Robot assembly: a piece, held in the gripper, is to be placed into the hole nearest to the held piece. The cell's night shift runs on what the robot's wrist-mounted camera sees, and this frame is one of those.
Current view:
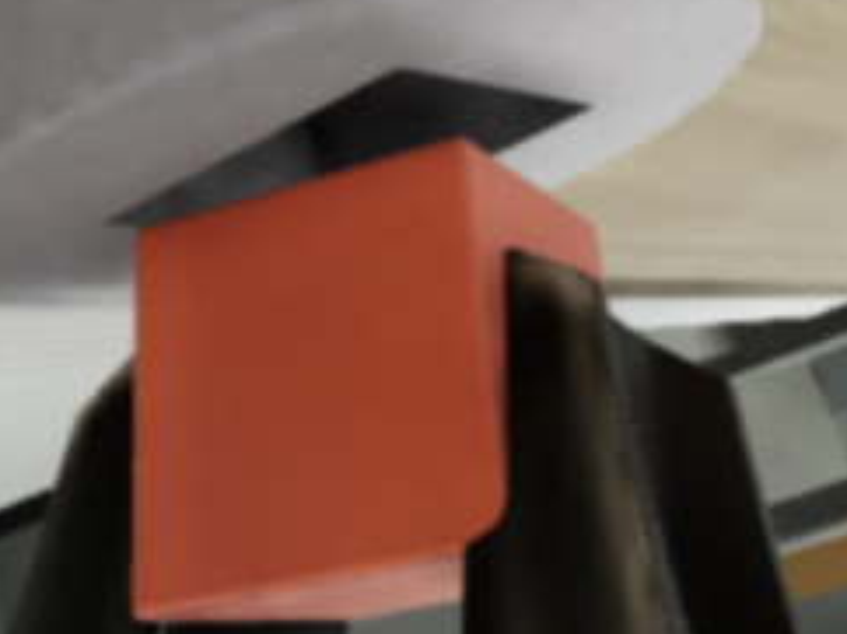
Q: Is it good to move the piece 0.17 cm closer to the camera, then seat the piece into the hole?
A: No. Tilt the piece's rear end 9 degrees right and 5 degrees farther from the camera, pivoting on its leading end. Turn it 10 degrees counterclockwise, as seen from its rear end. Then make that move, and guide it straight in.
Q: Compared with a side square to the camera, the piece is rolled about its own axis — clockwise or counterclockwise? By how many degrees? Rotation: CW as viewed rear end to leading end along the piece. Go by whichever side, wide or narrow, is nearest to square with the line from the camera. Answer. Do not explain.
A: counterclockwise, 26 degrees
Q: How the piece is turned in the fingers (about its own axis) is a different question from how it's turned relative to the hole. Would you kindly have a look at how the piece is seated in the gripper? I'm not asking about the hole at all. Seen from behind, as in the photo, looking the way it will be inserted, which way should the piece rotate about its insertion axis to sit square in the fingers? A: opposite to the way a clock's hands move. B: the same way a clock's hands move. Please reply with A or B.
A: A
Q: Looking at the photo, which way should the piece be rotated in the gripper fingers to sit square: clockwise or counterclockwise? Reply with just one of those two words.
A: counterclockwise
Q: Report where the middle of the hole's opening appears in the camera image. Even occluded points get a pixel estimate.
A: [361, 162]
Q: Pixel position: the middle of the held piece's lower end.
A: [378, 225]
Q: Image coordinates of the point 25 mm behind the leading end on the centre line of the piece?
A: [405, 546]
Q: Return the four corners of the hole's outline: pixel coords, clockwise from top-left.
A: [97, 225], [398, 67], [596, 106], [334, 232]
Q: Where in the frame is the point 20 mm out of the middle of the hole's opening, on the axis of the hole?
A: [423, 400]
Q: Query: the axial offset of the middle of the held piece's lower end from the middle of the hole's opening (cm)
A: 0.52 cm
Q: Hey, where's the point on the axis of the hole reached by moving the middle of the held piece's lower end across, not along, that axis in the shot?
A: [376, 220]
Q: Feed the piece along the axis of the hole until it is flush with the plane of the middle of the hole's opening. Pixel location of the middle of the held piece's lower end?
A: [363, 167]
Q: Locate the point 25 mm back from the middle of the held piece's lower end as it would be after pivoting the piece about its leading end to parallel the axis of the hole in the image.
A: [459, 536]
